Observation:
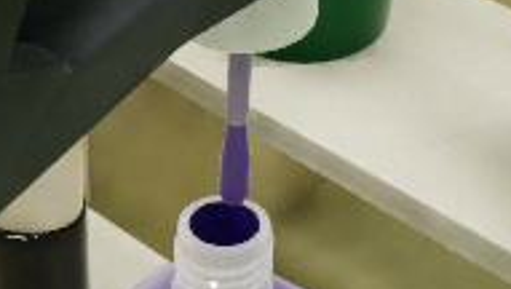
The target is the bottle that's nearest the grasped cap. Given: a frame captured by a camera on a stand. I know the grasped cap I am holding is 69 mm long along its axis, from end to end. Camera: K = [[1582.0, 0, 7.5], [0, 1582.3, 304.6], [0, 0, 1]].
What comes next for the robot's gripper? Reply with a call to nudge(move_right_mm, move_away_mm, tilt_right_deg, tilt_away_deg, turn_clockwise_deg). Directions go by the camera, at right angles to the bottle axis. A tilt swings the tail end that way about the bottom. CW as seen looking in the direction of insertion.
nudge(-1.1, -1.4, -1, -1, 0)
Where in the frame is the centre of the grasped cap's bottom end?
(233, 199)
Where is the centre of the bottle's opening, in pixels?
(224, 222)
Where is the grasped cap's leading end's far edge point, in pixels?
(233, 190)
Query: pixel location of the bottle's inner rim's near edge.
(223, 245)
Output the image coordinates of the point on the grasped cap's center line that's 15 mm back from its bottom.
(237, 103)
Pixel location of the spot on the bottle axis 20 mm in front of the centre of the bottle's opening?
(228, 96)
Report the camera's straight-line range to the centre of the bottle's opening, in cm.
20.8 cm
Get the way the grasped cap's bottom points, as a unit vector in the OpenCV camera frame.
[0.06, 0.74, 0.67]
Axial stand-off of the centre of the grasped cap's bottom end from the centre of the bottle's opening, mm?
2.8 mm
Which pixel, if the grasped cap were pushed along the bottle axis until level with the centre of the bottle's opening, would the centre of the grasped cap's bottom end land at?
(232, 215)
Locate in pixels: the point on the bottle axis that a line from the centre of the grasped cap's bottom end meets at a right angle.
(224, 206)
